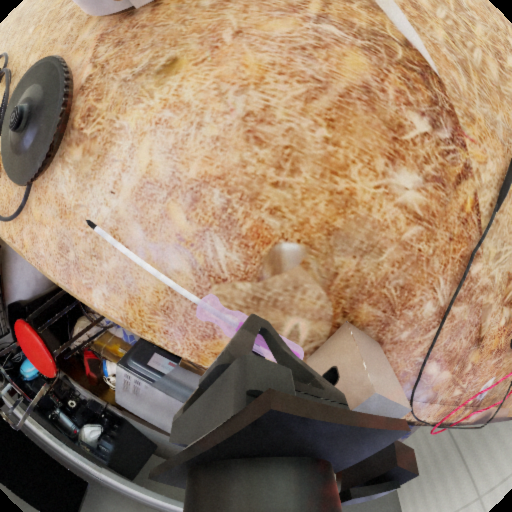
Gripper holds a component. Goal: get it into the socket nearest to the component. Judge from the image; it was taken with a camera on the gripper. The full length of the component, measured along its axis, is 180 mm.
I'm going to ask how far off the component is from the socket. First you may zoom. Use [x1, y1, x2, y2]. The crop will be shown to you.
[260, 300, 380, 420]
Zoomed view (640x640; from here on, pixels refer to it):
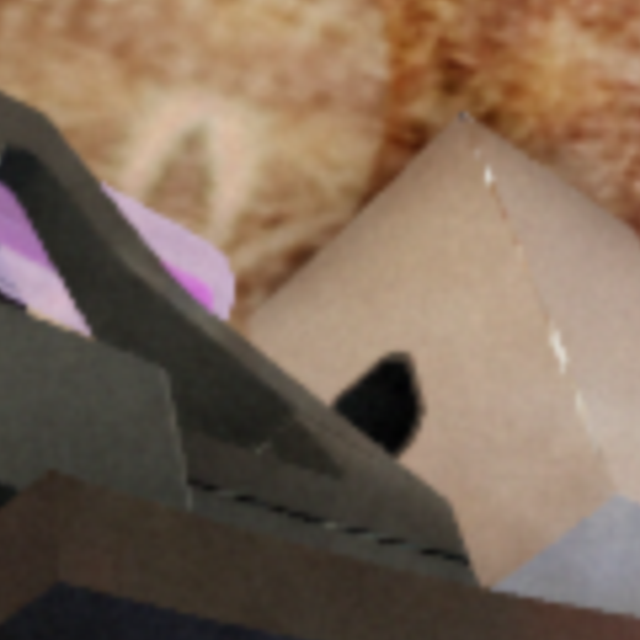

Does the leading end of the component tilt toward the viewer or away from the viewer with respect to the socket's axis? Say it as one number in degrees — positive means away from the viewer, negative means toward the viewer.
1

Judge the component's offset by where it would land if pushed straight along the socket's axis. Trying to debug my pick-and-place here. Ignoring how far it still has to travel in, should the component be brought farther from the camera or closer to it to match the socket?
Closer

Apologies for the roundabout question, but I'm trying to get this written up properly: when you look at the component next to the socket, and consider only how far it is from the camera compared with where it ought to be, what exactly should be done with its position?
Move it closer to the camera

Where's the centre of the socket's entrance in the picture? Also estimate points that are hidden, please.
x=369, y=422

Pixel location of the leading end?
x=206, y=318

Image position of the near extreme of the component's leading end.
x=230, y=331

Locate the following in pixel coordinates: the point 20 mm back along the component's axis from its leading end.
x=85, y=255

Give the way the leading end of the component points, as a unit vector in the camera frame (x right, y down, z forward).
[0.83, 0.55, 0.11]

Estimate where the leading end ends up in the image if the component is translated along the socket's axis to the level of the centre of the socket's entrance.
x=355, y=400

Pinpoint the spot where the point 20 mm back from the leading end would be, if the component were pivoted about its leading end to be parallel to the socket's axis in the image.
x=87, y=250
